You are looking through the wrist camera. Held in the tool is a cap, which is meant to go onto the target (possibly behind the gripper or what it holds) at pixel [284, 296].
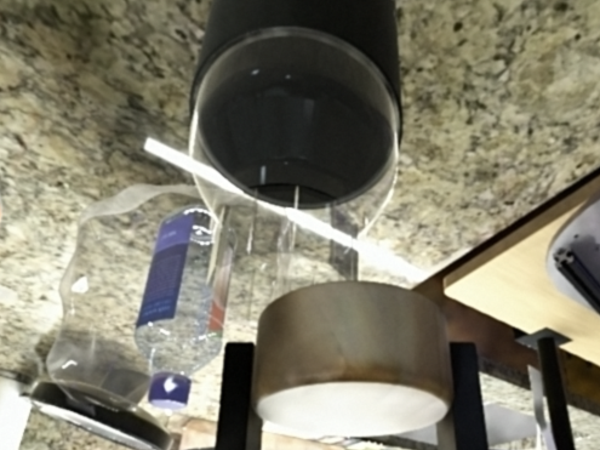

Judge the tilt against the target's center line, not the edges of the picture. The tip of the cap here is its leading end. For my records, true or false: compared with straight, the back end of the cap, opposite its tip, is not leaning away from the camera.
False
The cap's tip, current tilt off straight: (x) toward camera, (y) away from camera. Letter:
x
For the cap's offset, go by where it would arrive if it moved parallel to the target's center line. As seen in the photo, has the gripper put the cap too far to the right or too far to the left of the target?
It has put it too far to the right.
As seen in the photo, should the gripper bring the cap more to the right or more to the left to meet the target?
It should bring it more to the left.
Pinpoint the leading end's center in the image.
(351, 329)
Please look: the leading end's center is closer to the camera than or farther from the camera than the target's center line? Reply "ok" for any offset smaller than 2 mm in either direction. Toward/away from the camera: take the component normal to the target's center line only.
closer
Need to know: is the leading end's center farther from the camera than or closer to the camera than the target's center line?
closer
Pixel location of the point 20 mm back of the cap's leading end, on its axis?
(352, 401)
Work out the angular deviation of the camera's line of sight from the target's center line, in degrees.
58°
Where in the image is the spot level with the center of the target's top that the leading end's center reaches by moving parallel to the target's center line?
(351, 291)
